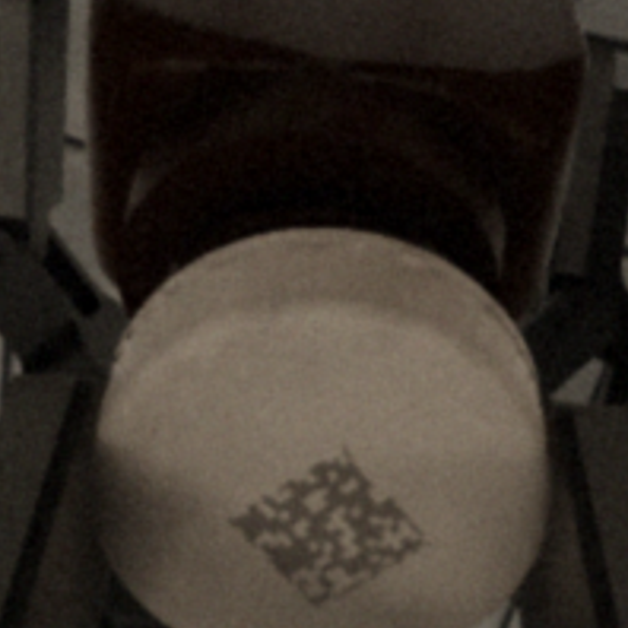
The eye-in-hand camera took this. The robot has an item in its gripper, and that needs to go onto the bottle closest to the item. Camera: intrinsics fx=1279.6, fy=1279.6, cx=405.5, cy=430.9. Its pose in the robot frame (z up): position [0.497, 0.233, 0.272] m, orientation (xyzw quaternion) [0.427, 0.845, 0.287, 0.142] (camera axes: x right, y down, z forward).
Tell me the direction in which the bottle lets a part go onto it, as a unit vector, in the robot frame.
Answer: [0.00, 0.00, -1.00]

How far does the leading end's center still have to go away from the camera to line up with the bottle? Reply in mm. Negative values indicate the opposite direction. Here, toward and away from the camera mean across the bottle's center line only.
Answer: 7.1

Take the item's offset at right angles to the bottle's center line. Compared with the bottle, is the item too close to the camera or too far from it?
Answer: Too close

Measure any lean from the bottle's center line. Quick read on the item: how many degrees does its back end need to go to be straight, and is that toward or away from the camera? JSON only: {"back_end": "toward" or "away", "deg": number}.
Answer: {"back_end": "away", "deg": 4}

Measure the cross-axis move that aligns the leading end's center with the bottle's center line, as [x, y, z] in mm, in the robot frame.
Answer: [7.2, 1.7, 0.0]

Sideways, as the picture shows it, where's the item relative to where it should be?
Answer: Too far right

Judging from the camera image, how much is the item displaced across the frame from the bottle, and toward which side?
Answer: 2.2 mm toward the right

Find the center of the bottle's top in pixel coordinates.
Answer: (310, 345)

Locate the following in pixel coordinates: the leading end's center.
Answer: (325, 425)

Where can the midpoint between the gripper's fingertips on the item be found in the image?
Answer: (320, 514)

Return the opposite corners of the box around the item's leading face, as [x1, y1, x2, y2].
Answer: [106, 226, 540, 590]

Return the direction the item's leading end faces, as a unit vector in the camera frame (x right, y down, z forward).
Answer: [-0.02, -0.55, 0.83]

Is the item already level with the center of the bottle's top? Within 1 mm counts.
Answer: No

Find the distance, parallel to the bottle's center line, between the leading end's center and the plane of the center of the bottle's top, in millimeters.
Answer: 23.3 mm

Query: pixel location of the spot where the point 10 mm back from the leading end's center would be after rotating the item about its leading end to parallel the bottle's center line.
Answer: (320, 497)

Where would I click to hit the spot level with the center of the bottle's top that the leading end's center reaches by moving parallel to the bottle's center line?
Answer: (335, 290)

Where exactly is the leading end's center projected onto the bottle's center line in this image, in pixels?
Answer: (296, 484)
